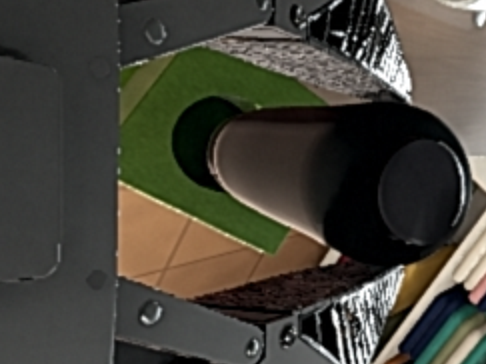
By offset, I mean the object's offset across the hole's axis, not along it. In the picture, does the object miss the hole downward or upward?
It misses downward in the picture.
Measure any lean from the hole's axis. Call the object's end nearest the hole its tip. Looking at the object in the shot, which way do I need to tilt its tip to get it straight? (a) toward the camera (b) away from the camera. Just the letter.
a
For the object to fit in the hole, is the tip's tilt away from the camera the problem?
Yes
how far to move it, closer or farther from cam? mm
closer, 3.5 mm
